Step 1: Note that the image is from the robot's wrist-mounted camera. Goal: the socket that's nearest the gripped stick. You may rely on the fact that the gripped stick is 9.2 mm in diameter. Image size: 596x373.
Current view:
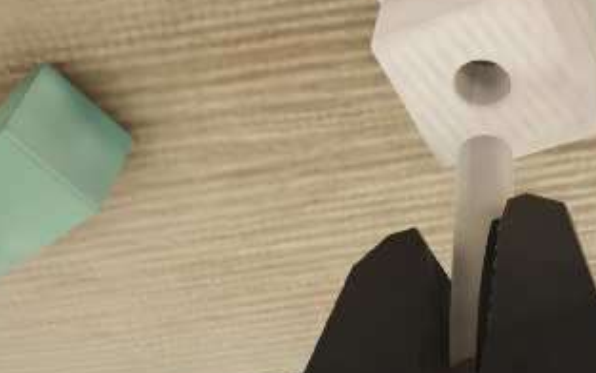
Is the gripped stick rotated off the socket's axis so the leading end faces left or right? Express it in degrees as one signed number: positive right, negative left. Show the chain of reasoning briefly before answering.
Leading end at (484, 156)
20 mm back along its center line: (483, 239)
If it were straight, that would be at (474, 239)
The difference has a component of 9.0 px right
At about 6.7 px/mm, that's 9.0 / 6.7 = 1.3 mm
Its back end leans asin(1.3 / 20) = 4° that way, so its leading end points left
Answer: -4
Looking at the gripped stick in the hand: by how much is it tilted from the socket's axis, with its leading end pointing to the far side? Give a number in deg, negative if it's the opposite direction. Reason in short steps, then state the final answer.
If it were straight, the gripped stick would be seen about 39° from end-on
It's seen about 38° from end-on
Its back end leans 39 - 38 = 1° to the near side, so its leading end points to the far side
Answer: 1
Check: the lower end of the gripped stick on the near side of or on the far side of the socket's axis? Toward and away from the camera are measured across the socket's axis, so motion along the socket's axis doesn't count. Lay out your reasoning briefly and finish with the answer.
Leading end at (484, 156), socket at (481, 85)
Gap along the axis ≈ 15.4 mm
Pushed straight in, it lands at (491, 100)
Its miss has a component of 13.9 px to the far side
Scale that way ≈ 4.76 px/mm
Offset = 13.9 / 4.76 = 2.9 mm
Answer: far side
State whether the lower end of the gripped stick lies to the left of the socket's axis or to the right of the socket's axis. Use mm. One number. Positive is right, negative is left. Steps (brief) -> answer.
Leading end at (484, 156), socket at (481, 85)
Gap along the axis ≈ 15.4 mm
Pushed straight in, it lands at (491, 100)
Its miss has a component of 11.7 px right
Scale that way ≈ 5.86 px/mm
Offset = 11.7 / 5.86 = 2.0 mm
Answer: 2.0
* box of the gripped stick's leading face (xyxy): [456, 133, 513, 178]
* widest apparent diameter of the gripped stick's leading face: 57 px
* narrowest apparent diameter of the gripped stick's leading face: 44 px
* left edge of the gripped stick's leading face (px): (456, 153)
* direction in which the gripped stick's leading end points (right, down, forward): [0.00, -0.64, 0.77]
